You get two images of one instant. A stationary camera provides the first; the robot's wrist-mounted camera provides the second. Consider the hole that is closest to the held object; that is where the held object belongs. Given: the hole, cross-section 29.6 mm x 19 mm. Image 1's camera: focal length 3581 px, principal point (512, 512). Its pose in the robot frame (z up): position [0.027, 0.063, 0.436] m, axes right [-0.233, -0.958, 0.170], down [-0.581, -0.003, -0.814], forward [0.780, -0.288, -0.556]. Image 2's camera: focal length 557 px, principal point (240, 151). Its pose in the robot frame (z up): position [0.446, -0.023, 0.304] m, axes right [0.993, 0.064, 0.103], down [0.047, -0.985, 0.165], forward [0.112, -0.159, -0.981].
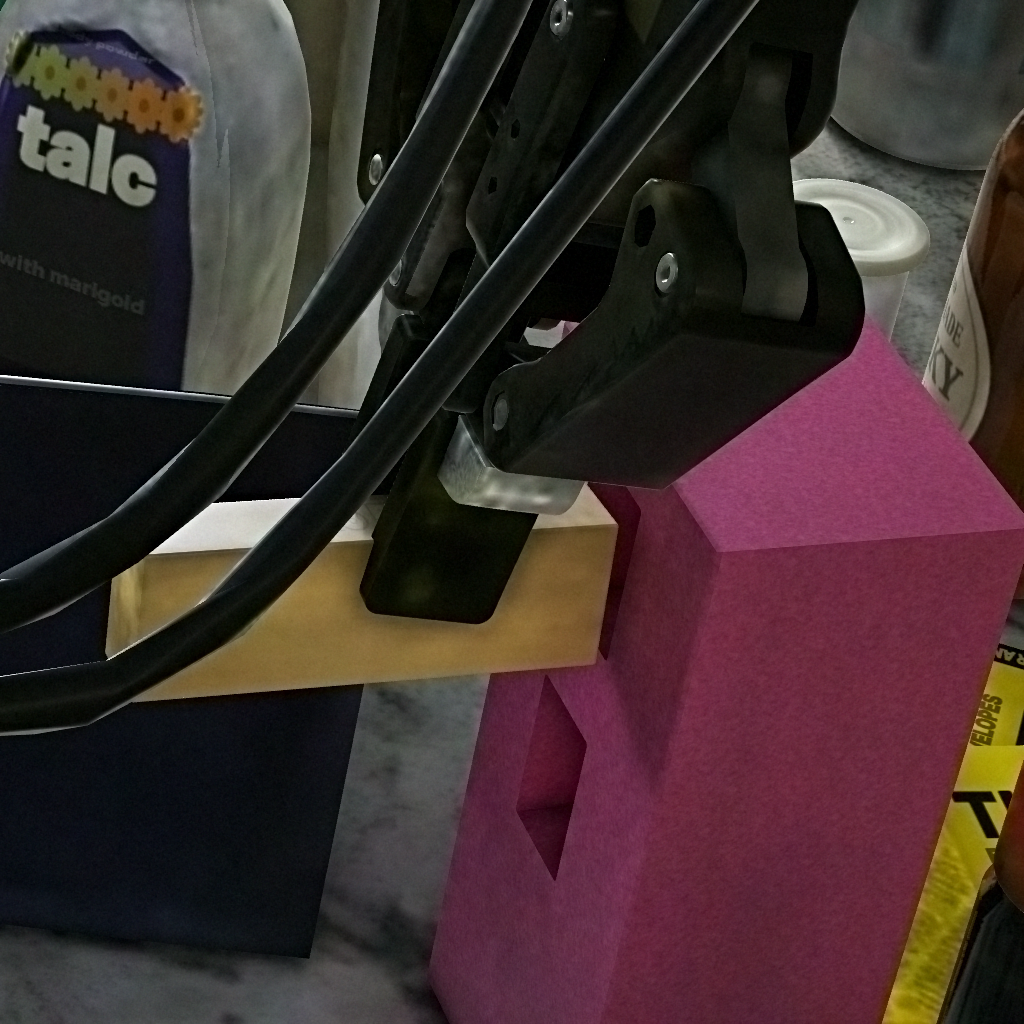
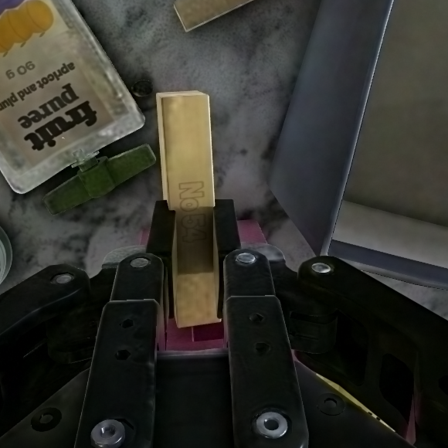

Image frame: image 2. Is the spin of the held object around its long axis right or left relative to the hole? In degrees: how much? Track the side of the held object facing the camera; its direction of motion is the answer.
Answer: Right, 6.4°

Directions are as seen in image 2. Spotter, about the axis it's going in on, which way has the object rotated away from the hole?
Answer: Counterclockwise
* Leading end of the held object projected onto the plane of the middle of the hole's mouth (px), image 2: (195, 323)

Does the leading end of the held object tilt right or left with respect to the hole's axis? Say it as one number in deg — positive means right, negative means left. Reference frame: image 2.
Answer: -0.6
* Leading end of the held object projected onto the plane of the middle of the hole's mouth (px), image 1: (623, 570)
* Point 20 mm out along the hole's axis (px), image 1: (485, 561)
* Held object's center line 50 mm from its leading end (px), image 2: (185, 169)
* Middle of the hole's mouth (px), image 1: (601, 552)
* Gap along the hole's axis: 6 mm
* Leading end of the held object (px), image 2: (194, 309)

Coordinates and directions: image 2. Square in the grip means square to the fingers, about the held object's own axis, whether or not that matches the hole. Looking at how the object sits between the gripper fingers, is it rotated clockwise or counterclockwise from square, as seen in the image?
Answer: Counterclockwise

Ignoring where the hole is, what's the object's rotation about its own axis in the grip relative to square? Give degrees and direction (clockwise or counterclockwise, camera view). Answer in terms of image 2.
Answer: 7.8° counterclockwise
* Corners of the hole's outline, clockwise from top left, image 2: (190, 303), (240, 298), (249, 336), (192, 341)
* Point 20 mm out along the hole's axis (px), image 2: (214, 265)
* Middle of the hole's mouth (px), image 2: (218, 318)

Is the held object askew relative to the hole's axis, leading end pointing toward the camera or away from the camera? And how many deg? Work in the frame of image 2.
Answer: Away, 0.1°
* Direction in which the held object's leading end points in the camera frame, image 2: [0.04, 0.98, 0.17]
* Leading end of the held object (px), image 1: (590, 572)

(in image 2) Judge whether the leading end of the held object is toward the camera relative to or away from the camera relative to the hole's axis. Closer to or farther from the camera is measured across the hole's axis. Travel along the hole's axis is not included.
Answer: Toward

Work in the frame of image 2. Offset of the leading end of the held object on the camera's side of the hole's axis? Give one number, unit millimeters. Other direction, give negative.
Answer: 3
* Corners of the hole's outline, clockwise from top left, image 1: (596, 441), (641, 510), (606, 662), (563, 591)

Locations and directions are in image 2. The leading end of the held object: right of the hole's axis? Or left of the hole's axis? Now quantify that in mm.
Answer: Left, 8 mm
